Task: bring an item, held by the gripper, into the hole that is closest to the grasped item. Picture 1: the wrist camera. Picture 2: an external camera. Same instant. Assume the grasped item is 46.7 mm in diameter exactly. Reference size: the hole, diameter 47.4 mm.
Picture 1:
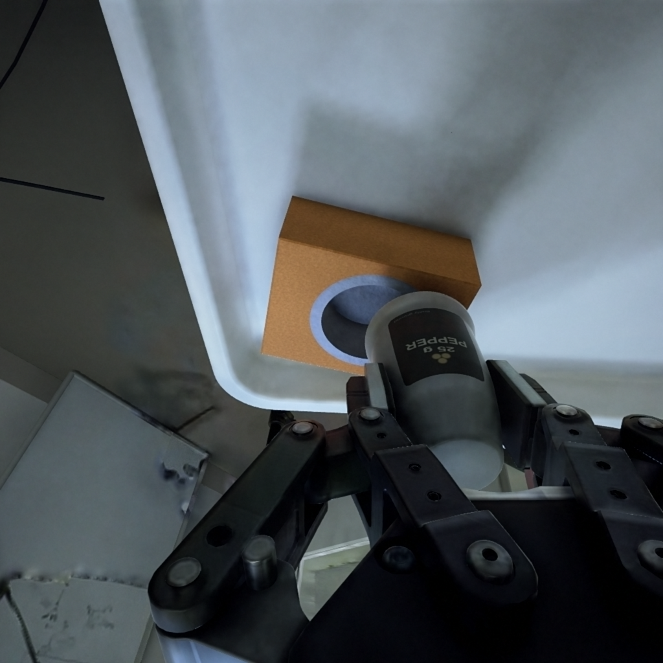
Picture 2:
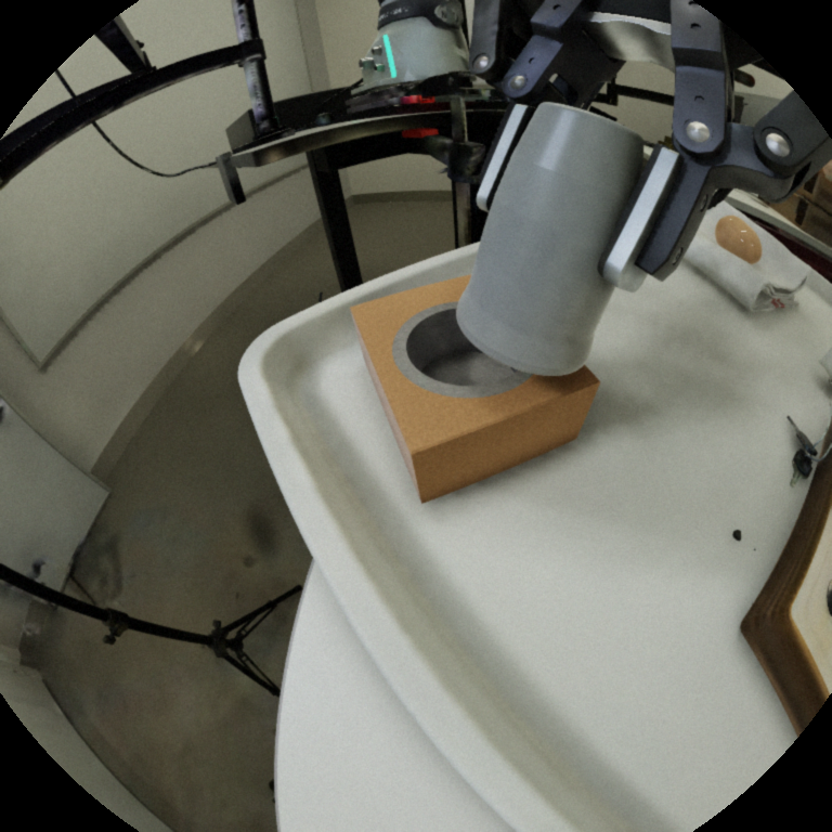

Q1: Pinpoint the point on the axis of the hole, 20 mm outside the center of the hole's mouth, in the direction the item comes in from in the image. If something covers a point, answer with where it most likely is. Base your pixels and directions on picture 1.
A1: [369, 356]
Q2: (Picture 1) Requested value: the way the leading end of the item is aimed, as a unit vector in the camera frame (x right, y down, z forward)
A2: [0.00, -0.55, 0.84]
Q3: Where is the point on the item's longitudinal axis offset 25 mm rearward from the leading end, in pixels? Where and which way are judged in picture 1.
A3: [429, 374]
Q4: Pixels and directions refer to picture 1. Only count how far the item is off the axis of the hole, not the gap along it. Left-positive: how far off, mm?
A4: -21.2 mm
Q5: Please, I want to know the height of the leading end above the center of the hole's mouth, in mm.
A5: 15.1
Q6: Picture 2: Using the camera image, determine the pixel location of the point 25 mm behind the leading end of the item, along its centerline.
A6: [547, 262]
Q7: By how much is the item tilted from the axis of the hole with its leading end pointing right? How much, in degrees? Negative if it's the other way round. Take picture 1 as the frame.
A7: -6
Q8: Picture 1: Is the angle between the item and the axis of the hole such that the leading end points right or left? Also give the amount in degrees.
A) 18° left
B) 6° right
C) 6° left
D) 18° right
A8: C
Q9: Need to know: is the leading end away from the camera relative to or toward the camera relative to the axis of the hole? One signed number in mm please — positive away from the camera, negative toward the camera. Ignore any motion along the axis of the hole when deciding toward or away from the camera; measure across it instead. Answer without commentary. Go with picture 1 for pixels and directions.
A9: -5.9
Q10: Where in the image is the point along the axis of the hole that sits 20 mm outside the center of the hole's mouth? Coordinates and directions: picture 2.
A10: [467, 297]
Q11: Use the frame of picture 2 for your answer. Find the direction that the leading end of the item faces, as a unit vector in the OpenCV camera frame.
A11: [-0.10, 0.63, 0.77]
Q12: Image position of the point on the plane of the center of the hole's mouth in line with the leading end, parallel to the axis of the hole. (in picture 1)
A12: [417, 314]
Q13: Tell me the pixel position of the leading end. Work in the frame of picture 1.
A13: [418, 338]
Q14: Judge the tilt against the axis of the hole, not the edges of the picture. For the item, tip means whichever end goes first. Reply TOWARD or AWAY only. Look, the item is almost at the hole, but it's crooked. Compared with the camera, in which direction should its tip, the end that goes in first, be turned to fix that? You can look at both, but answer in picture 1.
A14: TOWARD
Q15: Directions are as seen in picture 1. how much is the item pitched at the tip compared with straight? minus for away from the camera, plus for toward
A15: -10°
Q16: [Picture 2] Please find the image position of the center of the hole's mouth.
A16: [467, 341]
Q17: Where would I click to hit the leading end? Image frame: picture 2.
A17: [524, 328]
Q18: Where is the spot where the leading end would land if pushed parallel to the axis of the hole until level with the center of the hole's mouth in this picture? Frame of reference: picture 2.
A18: [519, 361]
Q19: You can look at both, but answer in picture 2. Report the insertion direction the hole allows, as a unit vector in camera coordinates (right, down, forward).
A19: [0.10, 0.62, 0.78]
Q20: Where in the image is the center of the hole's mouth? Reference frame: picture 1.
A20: [370, 325]
